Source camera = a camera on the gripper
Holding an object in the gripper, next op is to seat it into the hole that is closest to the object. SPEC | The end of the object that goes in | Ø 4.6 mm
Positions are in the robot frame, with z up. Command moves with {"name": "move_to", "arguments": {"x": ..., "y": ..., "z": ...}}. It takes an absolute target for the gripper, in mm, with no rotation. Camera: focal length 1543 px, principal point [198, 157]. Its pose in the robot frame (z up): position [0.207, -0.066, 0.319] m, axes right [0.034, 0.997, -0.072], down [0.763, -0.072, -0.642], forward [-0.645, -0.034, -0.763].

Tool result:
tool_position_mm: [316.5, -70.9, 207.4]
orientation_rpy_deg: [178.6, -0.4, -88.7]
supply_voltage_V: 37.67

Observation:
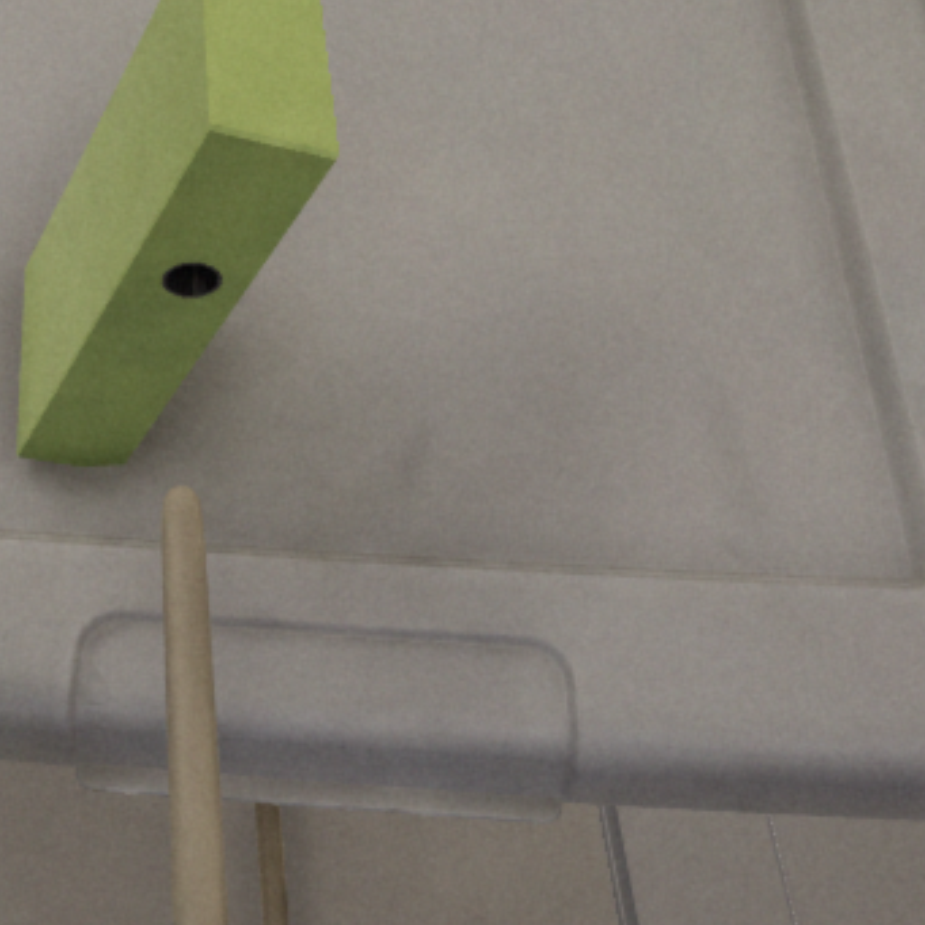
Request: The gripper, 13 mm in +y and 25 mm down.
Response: {"name": "move_to", "arguments": {"x": 316.5, "y": -57.9, "z": 182.4}}
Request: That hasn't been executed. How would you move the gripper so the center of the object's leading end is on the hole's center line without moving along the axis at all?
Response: {"name": "move_to", "arguments": {"x": 316.5, "y": -68.9, "z": 207.2}}
